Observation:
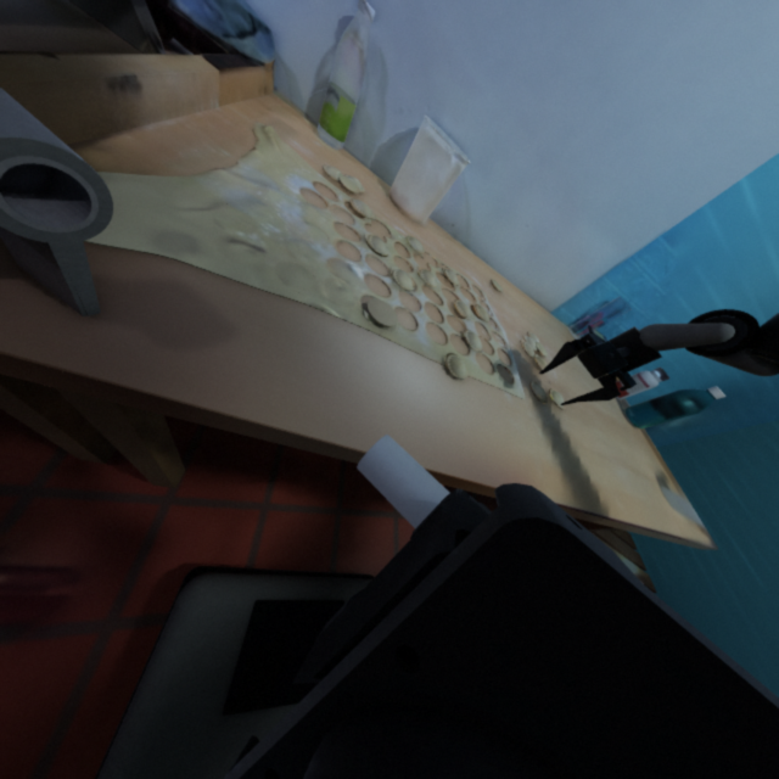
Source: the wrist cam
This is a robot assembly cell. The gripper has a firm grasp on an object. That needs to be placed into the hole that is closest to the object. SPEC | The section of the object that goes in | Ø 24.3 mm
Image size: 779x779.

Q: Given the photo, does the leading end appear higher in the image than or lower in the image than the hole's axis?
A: higher

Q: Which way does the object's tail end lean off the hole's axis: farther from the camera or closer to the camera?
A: closer
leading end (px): (372, 451)
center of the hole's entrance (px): (50, 198)
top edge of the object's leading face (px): (388, 434)
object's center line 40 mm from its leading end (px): (429, 506)

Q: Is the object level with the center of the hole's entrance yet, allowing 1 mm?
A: no
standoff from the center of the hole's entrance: 189.4 mm
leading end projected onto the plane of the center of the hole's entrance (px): (68, 191)
